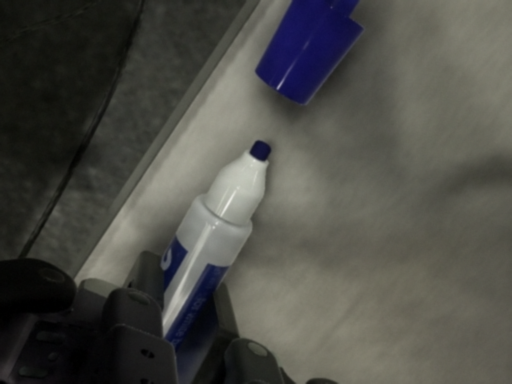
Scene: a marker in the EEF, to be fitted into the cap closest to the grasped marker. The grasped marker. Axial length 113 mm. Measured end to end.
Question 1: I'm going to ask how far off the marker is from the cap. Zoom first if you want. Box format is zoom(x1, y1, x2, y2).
zoom(170, 30, 370, 230)
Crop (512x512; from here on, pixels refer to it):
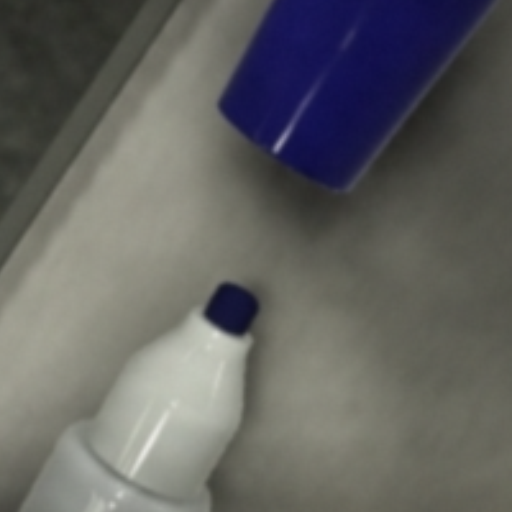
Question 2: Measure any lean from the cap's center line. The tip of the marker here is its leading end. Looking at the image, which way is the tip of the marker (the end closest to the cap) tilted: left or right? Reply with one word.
left
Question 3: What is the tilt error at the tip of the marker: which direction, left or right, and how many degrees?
Left, 3.3°
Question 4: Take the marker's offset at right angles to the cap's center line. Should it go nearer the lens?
No
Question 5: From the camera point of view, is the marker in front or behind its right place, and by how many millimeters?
In front, 2.8 mm
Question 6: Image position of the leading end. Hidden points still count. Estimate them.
(245, 286)
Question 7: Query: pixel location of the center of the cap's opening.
(282, 147)
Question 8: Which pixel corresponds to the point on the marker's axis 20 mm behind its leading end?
(149, 450)
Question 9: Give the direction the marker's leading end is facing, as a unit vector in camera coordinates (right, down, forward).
[0.49, -0.82, -0.30]
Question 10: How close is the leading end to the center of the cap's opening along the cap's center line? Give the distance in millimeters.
12.9 mm
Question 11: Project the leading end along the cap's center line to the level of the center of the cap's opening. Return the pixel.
(318, 176)
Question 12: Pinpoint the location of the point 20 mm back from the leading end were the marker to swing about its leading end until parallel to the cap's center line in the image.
(140, 443)
